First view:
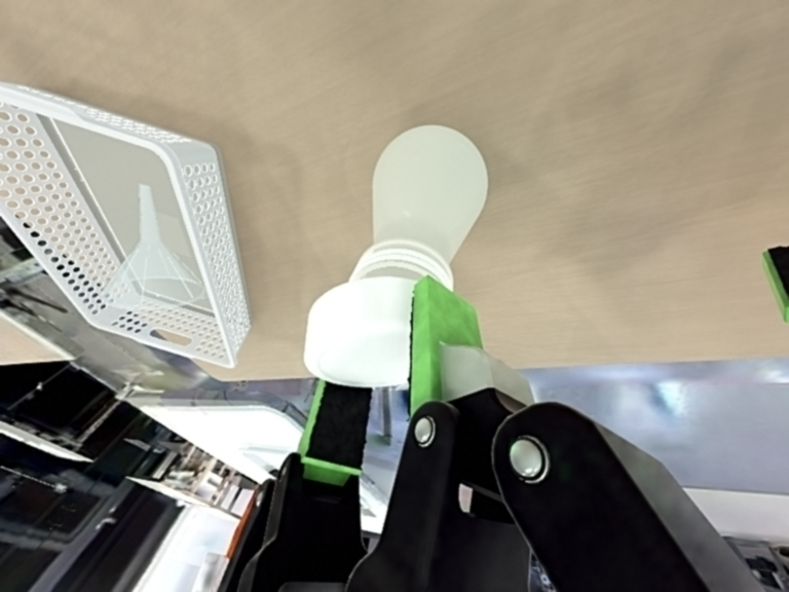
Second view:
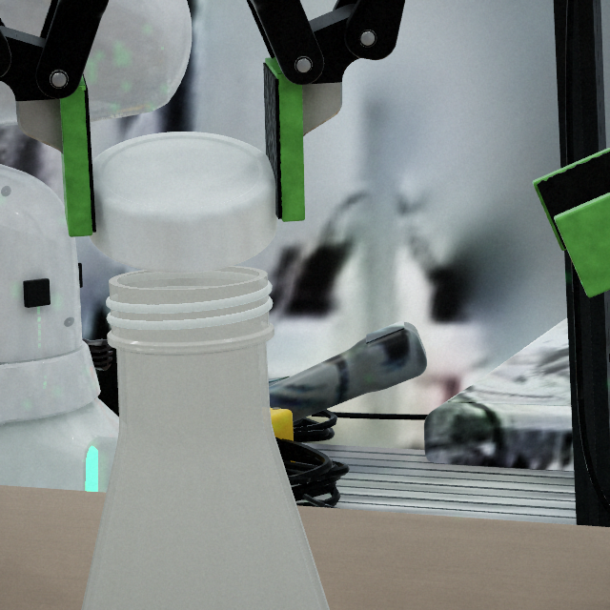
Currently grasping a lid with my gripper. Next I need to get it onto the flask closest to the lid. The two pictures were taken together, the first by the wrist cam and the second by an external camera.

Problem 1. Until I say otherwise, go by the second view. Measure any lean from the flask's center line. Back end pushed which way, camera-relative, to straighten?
Away from the camera.
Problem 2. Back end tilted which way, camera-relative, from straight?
Toward the camera.
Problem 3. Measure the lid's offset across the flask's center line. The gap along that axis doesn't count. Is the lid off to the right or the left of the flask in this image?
The left
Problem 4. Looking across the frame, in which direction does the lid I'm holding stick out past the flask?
To the left.
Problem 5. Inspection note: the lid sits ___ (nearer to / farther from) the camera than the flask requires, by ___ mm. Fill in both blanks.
Farther from, 5.2 mm
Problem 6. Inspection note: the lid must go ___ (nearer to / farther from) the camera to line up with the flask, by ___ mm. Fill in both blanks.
Nearer to, 5.2 mm
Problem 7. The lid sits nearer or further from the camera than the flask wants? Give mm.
Further, 5.2 mm.
